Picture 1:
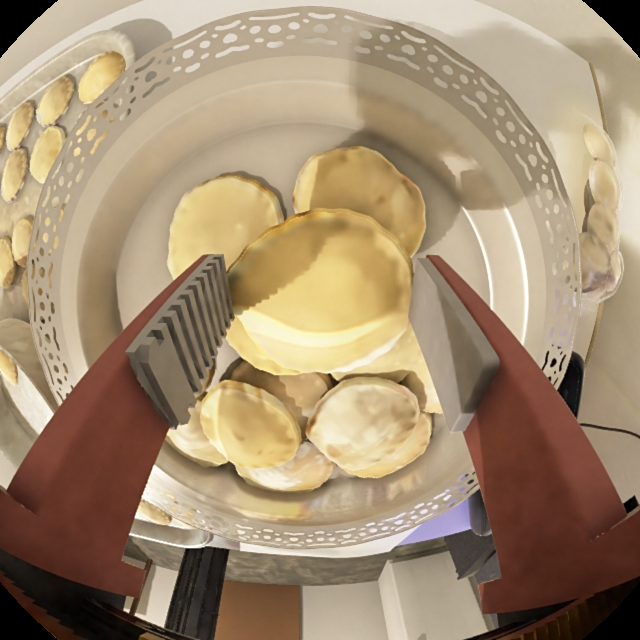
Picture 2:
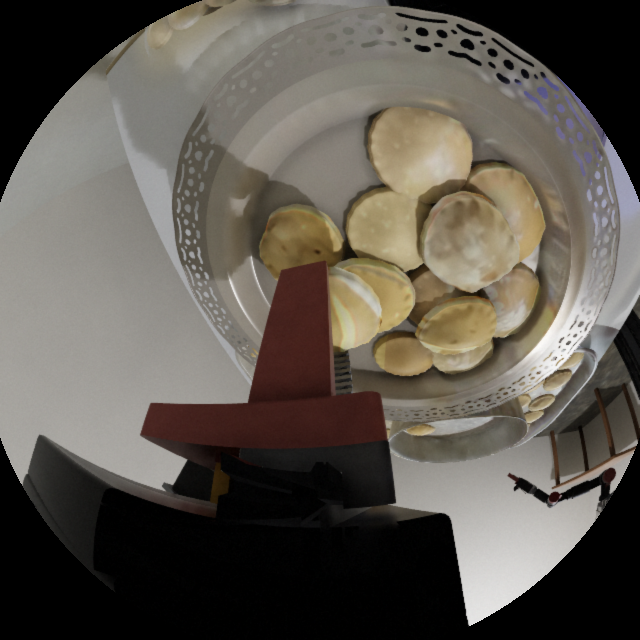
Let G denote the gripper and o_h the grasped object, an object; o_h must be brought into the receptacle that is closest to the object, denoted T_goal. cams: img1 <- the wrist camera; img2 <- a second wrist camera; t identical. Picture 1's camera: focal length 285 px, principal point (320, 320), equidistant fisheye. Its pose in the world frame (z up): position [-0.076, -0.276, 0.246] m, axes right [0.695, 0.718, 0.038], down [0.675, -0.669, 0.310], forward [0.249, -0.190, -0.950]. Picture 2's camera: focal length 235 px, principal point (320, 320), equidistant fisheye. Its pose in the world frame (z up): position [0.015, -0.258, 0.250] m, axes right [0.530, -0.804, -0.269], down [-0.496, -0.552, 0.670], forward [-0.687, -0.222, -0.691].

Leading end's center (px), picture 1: (319, 298)
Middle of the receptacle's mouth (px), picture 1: (300, 342)
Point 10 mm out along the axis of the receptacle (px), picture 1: (299, 353)
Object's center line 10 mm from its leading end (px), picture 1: (317, 310)
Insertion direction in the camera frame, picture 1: [-0.04, -0.31, 0.95]
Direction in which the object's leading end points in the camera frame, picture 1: [0.03, -0.39, 0.92]
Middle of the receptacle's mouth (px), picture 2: (380, 300)
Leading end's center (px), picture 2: (332, 315)
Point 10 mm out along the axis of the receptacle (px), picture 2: (379, 312)
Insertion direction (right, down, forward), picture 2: [0.27, -0.67, 0.69]
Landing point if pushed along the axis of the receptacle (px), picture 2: (340, 291)
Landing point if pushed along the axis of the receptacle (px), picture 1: (317, 284)
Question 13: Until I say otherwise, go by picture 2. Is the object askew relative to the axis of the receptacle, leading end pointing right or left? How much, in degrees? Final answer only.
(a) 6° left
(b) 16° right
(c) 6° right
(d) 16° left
a
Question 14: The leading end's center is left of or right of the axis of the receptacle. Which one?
Left
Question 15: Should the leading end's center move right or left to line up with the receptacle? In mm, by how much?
Right, 23.0 mm
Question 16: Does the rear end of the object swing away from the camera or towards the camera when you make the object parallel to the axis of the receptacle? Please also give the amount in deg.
Towards, 2°
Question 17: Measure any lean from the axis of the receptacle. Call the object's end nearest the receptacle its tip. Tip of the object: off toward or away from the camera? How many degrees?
Toward, 2°
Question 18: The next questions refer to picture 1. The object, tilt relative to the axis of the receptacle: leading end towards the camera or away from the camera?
Towards
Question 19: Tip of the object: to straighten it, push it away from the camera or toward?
Away
